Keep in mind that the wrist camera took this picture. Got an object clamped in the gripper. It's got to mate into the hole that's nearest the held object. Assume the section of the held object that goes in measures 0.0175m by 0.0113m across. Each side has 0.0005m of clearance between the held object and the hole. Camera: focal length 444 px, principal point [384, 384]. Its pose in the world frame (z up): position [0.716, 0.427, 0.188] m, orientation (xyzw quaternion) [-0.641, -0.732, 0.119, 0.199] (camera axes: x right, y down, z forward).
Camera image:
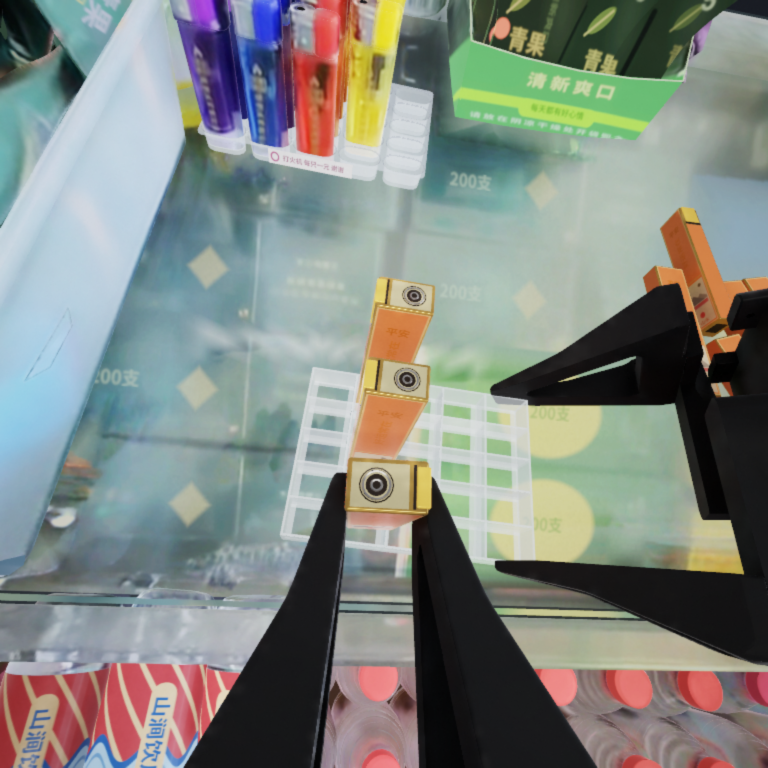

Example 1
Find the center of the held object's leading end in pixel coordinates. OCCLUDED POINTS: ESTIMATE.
[370, 513]

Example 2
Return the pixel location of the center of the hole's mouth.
[362, 524]

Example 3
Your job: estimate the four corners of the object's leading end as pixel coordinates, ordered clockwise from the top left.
[348, 497], [393, 499], [392, 530], [346, 528]

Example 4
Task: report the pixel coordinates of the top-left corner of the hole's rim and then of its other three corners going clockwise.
[340, 503], [387, 509], [384, 545], [335, 539]

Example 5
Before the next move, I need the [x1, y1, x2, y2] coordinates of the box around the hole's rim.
[335, 503, 387, 545]

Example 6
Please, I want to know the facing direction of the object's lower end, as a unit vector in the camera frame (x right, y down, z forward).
[-0.07, 0.35, 0.94]

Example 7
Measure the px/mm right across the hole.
2.6

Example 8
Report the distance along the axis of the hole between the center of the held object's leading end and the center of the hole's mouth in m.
Hard to tell when looking along the axis: probably 0.000 to 0.014 m. A side view would help.

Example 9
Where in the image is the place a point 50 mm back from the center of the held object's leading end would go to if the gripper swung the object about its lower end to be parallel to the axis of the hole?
[390, 483]

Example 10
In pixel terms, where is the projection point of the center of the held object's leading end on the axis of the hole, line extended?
[362, 523]

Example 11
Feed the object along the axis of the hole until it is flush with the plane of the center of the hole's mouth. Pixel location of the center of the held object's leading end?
[369, 514]

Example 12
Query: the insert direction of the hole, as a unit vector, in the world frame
[0.00, 0.00, -1.00]

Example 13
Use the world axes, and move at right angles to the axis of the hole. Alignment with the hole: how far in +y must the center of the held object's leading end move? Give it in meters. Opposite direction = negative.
-0.003

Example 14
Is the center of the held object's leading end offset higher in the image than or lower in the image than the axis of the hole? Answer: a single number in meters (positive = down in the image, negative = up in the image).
-0.004

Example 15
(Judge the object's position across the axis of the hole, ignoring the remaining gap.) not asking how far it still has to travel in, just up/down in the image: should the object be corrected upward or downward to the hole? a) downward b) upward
a

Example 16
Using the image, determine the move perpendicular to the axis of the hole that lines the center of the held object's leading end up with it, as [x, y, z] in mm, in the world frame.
[3.9, -2.5, 0.0]

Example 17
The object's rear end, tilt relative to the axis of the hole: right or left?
Left

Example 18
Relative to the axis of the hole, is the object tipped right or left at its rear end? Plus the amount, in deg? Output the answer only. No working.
Left, 3.7°

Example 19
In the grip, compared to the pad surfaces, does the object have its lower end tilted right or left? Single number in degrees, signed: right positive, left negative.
0.1

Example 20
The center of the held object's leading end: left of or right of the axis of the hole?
Right

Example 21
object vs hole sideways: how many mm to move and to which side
3 mm, left
